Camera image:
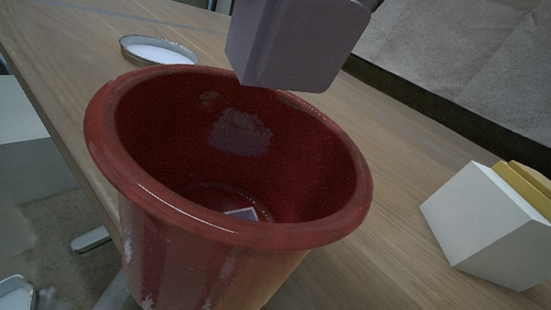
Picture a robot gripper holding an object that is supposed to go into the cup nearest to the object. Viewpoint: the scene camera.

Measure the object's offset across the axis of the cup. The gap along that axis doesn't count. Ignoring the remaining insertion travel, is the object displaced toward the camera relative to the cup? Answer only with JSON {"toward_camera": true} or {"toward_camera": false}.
{"toward_camera": false}

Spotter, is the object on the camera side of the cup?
No

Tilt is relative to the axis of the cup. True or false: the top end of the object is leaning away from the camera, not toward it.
False

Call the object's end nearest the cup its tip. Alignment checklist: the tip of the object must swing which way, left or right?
right
